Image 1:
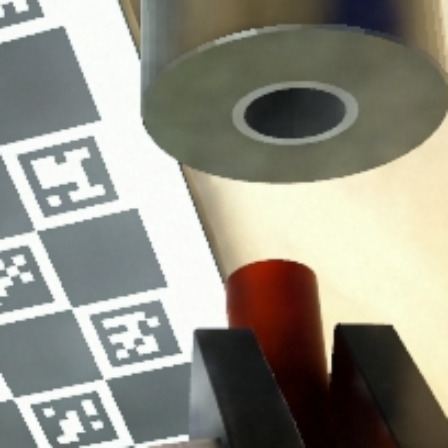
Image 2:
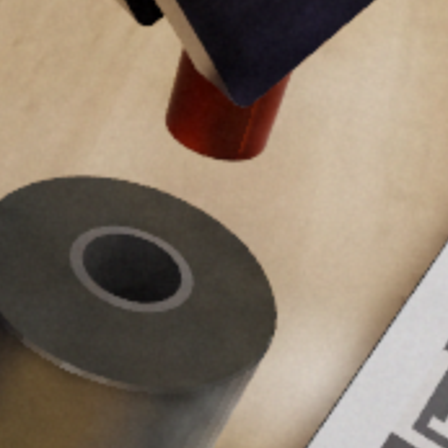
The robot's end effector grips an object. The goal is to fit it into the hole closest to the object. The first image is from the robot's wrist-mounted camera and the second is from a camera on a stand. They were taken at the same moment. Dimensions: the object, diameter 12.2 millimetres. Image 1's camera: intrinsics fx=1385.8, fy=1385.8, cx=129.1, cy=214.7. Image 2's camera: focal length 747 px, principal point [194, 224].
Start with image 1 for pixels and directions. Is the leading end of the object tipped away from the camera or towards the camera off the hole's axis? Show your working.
If it were straight, the object would be seen about 67° from end-on
It's seen about 63° from end-on
Its rear end leans 67 - 63 = 4° towards the camera, so its leading end points away from the camera
So: Away
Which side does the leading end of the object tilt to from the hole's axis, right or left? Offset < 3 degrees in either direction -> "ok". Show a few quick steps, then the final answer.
Leading end at [270, 278]
10 mm back along its center line: [277, 348]
If it were straight, that would be at [273, 350]
The difference has a component of 3.4 px right
At about 7.85 px/mm, that's 3.4 / 7.85 = 0.4 mm
Its rear end leans asin(0.4 / 10) = 2° that way, so its leading end points left
So: ok
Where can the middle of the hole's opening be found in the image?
[295, 114]
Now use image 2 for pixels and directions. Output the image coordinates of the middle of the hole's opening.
[132, 266]
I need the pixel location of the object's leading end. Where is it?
[214, 134]
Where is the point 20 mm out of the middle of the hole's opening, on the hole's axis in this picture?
[177, 146]
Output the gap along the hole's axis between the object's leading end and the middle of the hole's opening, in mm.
24.7
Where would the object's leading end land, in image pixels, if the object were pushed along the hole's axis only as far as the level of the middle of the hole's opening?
[153, 287]
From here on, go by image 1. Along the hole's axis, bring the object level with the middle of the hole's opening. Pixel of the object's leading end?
[262, 116]
